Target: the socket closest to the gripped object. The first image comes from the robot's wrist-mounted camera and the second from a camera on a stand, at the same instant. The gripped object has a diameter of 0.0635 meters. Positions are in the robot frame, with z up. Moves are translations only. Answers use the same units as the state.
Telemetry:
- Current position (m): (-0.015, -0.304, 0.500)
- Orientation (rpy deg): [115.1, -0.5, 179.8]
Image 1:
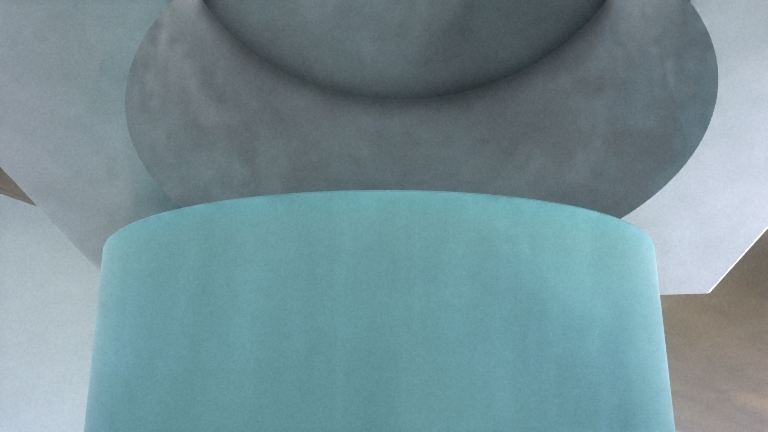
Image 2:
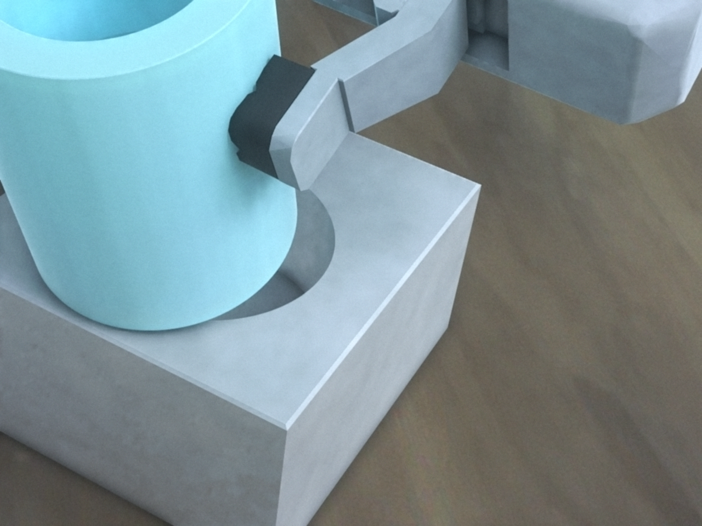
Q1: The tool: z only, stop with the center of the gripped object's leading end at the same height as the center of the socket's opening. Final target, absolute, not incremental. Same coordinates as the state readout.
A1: (-0.015, -0.304, 0.491)
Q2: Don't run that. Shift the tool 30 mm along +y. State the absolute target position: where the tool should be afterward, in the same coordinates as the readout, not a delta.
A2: (-0.015, -0.274, 0.500)
